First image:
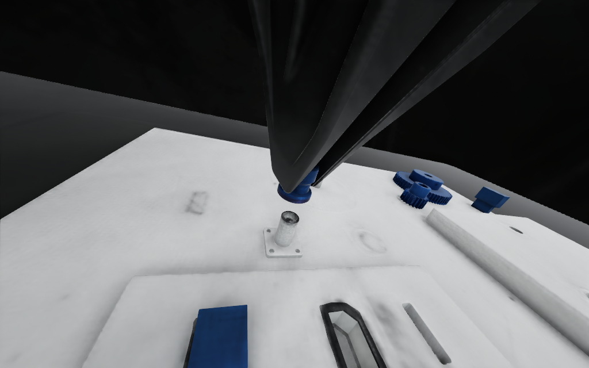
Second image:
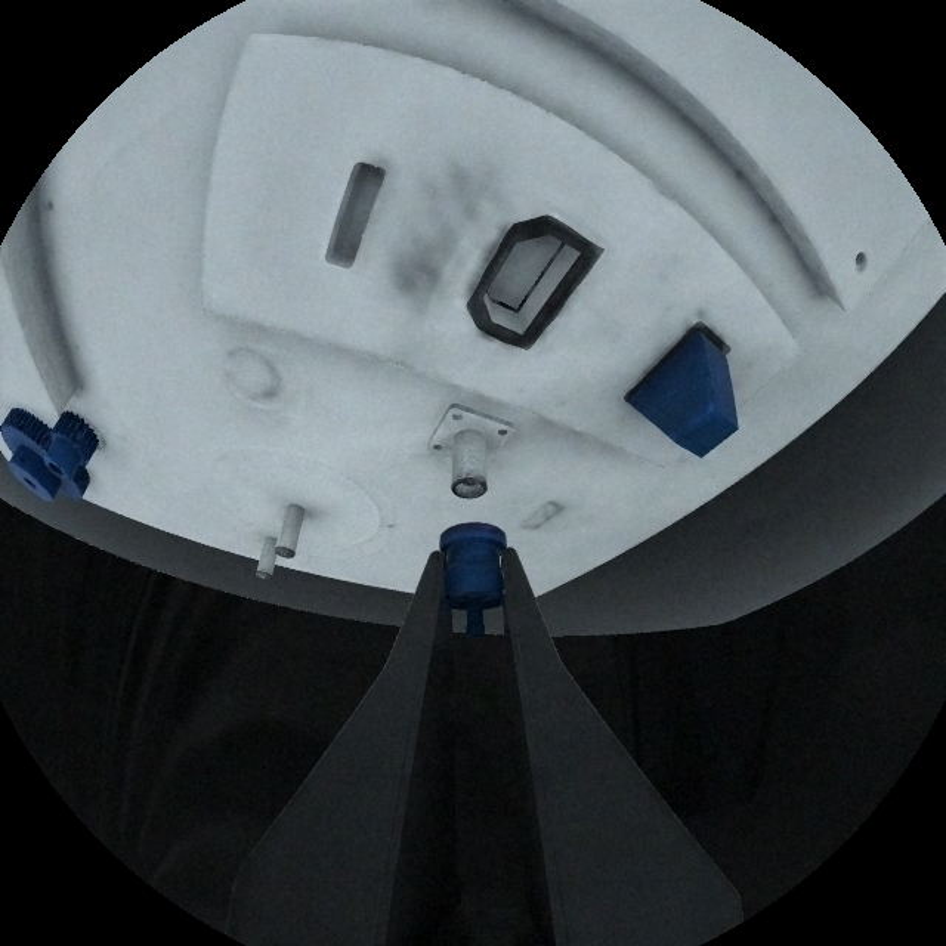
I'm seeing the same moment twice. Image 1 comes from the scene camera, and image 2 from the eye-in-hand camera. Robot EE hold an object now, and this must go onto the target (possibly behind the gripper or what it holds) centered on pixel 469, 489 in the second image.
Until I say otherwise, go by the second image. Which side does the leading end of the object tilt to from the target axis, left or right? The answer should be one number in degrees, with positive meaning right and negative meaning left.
-1
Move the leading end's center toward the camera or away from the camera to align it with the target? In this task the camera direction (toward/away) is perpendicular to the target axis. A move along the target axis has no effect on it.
Toward
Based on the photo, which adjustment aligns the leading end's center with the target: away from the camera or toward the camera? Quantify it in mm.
Toward, 1.7 mm
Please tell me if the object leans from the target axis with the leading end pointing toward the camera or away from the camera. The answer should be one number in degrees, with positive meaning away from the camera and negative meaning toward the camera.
0
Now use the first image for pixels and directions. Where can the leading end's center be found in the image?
(293, 194)
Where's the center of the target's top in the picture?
(290, 216)
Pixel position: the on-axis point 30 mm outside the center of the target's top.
(310, 154)
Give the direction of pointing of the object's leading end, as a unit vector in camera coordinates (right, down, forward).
[-0.25, 0.85, 0.46]
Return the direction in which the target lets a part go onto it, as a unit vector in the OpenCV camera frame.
[-0.26, 0.85, 0.45]
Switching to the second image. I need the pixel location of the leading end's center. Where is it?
(472, 536)
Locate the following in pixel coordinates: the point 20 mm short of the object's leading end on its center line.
(475, 627)
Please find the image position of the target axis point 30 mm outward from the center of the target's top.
(469, 620)
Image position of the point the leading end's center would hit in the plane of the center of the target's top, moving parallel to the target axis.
(472, 493)
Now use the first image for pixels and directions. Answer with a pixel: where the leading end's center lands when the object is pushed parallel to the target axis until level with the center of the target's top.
(287, 214)
